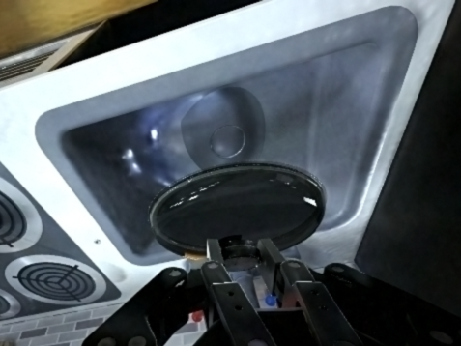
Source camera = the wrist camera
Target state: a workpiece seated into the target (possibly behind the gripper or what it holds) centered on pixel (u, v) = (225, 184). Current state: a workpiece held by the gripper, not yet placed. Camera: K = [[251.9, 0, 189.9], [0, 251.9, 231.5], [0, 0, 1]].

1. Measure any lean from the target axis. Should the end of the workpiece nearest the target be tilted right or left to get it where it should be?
left

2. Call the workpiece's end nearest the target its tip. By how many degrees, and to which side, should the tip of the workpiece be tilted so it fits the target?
6.2° to the left

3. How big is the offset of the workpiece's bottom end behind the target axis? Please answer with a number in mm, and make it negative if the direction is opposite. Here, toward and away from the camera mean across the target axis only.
-9.8

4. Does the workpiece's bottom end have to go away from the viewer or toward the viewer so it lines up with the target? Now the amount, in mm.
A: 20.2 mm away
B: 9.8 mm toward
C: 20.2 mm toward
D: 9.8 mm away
D

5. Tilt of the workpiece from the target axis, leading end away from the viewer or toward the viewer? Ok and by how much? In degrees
16.1 degrees toward

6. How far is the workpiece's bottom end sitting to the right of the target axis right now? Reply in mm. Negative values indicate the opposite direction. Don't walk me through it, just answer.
-0.3

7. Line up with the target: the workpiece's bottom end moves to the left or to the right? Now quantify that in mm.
0.3 mm right
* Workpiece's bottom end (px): (233, 217)
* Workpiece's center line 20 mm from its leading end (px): (236, 242)
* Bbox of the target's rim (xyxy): [52, 33, 396, 260]
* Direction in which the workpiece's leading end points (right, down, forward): [-0.03, -0.90, 0.43]
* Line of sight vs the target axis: 38.1 degrees
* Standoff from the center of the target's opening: 50.8 mm
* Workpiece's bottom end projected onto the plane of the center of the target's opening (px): (222, 175)
